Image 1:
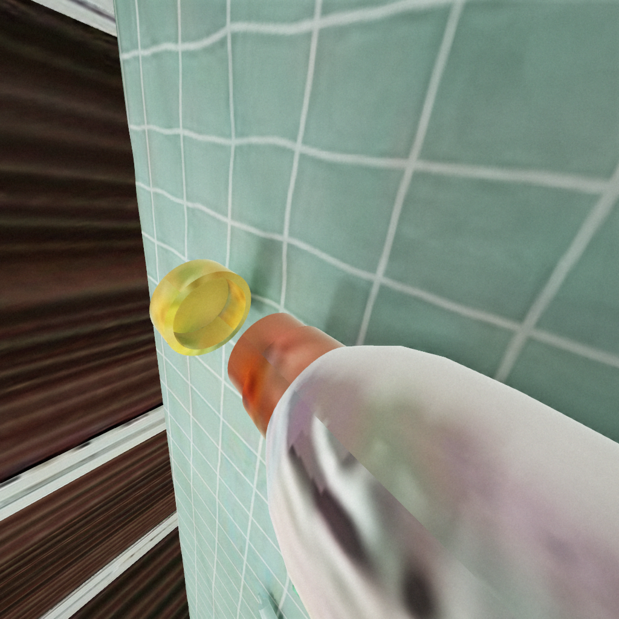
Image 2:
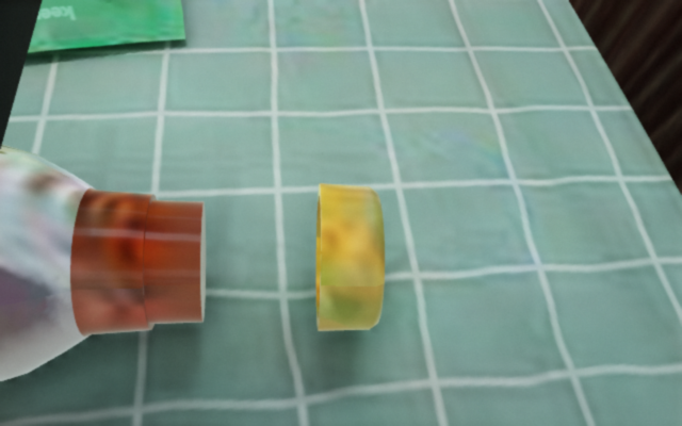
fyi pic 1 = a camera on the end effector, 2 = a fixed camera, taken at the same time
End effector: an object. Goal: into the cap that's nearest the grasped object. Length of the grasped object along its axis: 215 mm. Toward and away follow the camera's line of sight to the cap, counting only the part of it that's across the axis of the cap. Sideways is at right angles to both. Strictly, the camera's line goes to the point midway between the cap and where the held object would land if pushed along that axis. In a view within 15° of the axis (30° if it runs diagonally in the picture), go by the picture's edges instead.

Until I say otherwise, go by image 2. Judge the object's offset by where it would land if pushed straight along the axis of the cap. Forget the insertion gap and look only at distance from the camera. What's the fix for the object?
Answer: Move it toward the camera.
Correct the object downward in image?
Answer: No
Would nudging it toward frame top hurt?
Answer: No
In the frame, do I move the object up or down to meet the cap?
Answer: up
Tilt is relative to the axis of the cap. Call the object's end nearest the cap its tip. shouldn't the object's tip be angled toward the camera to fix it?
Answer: yes
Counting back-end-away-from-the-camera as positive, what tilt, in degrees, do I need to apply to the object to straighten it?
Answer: 9 degrees
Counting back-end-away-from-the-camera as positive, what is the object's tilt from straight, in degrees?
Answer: -9 degrees
